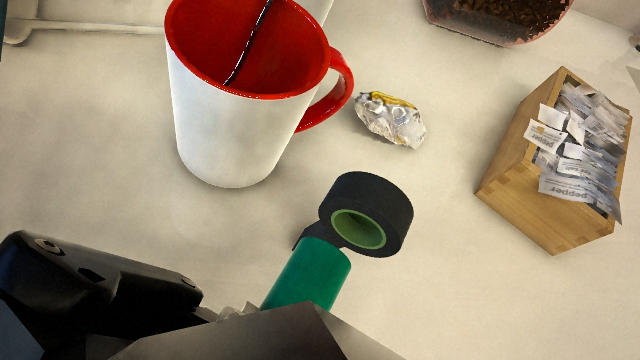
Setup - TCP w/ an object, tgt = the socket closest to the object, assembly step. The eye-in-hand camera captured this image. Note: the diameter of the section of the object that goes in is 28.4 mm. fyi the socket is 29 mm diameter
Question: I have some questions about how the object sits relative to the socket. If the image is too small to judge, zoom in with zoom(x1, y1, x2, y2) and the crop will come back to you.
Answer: zoom(210, 130, 440, 360)
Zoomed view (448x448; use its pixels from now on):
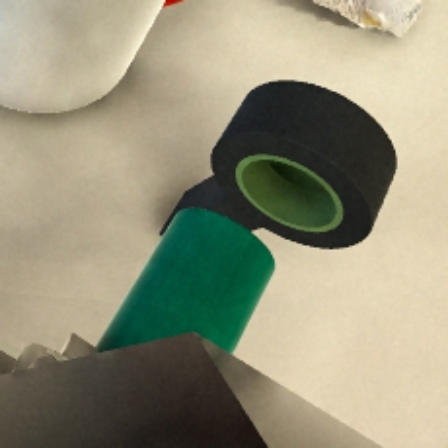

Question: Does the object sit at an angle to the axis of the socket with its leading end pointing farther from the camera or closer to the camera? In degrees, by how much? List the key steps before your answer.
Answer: Leading end at [225, 241]
20 mm back along its center line: [187, 309]
If it were straight, that would be at [188, 308]
The difference has a component of 1.8 px farther from the camera
At about 1.52 px/mm, that's 1.8 / 1.52 = 1.2 mm
Its back end leans asin(1.2 / 20) = 3° that way, so its leading end points closer to the camera
So: closer, 3°

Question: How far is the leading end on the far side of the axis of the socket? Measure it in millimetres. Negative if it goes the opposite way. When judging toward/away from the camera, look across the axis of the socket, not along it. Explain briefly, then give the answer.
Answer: Leading end at [225, 241], socket at [287, 194]
Gap along the axis ≈ 27.9 mm
Pushed straight in, it lands at [271, 159]
Its miss has a component of 22.8 px closer to the camera
Scale that way ≈ 1.91 px/mm
Offset = 22.8 / 1.91 = 11.9 mm
So: -11.9

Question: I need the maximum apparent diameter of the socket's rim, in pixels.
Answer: 103 px

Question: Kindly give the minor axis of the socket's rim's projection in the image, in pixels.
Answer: 53 px

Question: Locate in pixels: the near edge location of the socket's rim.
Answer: [302, 170]

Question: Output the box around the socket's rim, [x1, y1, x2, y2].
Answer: [241, 159, 336, 227]

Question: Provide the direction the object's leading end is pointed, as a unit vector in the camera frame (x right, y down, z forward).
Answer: [0.47, -0.72, 0.52]
